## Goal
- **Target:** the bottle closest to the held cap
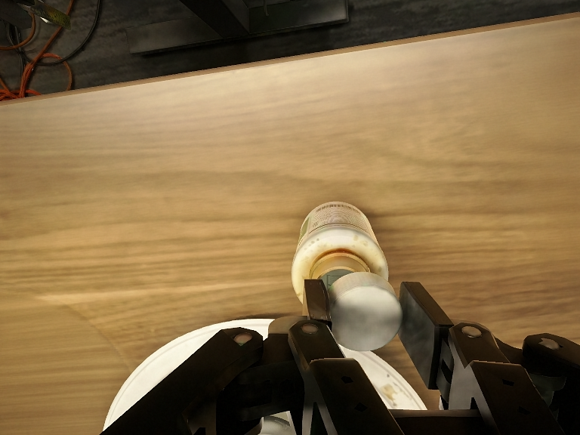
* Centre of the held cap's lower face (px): (359, 304)
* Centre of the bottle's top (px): (341, 293)
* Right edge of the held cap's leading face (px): (396, 298)
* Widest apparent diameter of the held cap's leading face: 74 px
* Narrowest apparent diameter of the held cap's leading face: 65 px
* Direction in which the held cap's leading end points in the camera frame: [-0.04, -0.30, 0.95]
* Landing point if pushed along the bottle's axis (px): (358, 298)
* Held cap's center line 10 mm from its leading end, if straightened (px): (361, 315)
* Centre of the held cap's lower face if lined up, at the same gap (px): (341, 299)
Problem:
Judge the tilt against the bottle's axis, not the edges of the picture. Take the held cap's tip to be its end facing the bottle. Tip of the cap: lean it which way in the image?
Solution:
Right
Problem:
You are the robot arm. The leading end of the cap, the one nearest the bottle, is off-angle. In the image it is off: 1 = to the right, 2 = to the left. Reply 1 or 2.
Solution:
2
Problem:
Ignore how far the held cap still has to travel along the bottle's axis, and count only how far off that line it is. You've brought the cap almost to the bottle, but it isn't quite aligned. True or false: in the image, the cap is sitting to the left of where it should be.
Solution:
False
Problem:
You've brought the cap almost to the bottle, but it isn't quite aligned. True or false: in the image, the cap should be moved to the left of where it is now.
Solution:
True
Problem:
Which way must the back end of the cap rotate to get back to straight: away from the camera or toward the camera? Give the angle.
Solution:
Toward the camera, 7°
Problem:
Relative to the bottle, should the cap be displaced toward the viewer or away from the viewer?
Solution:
Toward the viewer
